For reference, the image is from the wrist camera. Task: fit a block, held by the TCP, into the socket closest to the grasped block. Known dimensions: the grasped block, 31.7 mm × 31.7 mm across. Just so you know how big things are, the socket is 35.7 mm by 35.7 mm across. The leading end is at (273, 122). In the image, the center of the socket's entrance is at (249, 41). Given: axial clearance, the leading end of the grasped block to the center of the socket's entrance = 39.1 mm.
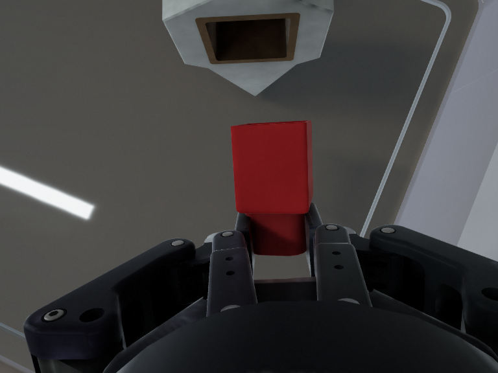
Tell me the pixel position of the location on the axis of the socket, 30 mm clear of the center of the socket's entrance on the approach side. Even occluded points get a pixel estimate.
(251, 104)

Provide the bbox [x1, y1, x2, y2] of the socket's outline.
[204, 18, 290, 61]

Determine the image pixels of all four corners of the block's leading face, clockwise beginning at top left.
(229, 126), (247, 123), (311, 120), (306, 122)

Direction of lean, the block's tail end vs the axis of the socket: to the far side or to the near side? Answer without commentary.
Far side

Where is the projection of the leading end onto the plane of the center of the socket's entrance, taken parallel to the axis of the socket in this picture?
(270, 40)

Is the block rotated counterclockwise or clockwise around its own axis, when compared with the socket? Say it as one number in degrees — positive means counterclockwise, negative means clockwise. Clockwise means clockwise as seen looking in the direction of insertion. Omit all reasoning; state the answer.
11

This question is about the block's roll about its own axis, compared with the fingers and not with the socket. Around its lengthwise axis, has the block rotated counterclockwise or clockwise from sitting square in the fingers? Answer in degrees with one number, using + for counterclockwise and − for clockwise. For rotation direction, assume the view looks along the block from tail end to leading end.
10

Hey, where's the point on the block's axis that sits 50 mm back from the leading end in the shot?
(278, 229)

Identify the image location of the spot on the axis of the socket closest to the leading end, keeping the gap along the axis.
(251, 124)

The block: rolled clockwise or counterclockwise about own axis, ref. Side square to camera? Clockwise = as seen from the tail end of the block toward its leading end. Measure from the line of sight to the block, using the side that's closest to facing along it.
Counterclockwise

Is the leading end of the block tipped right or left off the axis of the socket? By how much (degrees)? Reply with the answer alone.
Left, 1 deg

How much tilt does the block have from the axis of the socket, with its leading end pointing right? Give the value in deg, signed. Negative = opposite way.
-1

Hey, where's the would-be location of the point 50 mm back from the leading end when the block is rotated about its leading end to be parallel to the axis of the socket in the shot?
(277, 235)

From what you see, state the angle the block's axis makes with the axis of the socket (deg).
17 deg
